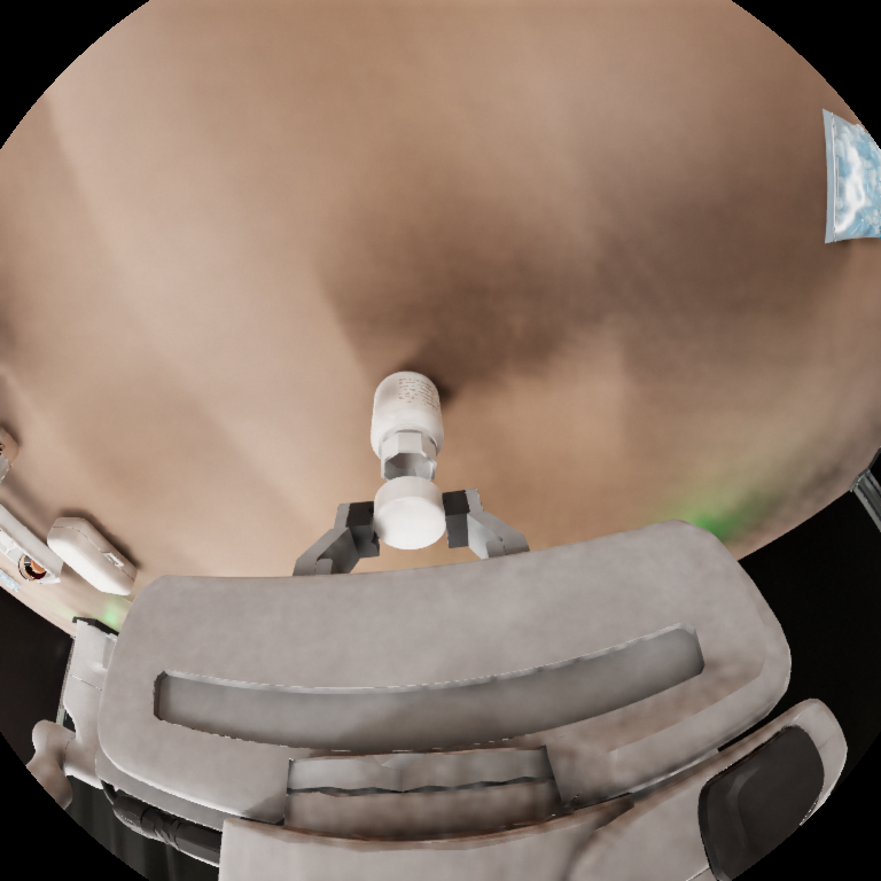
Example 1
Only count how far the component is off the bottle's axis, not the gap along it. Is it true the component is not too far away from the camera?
No
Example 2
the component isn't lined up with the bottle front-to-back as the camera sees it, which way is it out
back, away from the camera
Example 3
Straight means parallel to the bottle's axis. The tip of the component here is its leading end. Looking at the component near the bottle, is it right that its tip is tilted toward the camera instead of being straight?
No
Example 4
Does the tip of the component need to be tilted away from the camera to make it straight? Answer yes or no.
no
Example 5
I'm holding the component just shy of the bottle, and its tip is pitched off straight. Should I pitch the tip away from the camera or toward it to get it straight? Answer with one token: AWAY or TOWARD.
TOWARD
